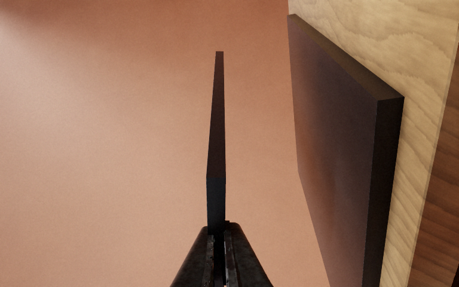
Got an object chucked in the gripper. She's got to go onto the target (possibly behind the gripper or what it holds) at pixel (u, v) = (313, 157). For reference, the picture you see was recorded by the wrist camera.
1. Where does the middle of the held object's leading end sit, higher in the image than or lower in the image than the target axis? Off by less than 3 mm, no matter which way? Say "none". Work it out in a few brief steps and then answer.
Leading end at (223, 185), target at (313, 157)
Gap along the axis ≈ 47.3 mm
Pushed straight on, it lands at (312, 175)
Its miss has a component of 17.7 px toward the bottom of the picture
Scale that way ≈ 2.01 px/mm
Offset = 17.7 / 2.01 = 8.8 mm
Final answer: Lower
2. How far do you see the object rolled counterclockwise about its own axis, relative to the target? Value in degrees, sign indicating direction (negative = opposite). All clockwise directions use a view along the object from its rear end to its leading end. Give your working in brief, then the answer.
Across its leading end, its midline runs from (222, 253) to (224, 86)
Matched to the target, that would run from (222, 255) to (224, 86)
So it's rolled about 1° clockwise
Final answer: -1
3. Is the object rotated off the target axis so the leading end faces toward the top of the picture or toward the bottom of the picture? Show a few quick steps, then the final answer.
Leading end at (223, 185)
10 mm back along its center line: (204, 185)
If it were straight, that would be at (205, 187)
The difference has a component of 2.2 px toward the top of the picture
At about 1.86 px/mm, that's 2.2 / 1.86 = 1.2 mm
Its rear end leans asin(1.2 / 10) = 7° that way, so its leading end points toward the bottom of the picture
Final answer: Down
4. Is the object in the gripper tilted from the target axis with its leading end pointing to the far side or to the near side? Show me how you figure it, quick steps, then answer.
If it were straight, the object would be seen about 99° from end-on
It's seen about 90° from end-on
Its rear end leans 99 - 90 = 9° to the near side, so its leading end points to the far side
Final answer: Far side
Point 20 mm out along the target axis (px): (271, 162)
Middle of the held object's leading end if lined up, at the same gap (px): (216, 169)
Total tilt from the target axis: 12°
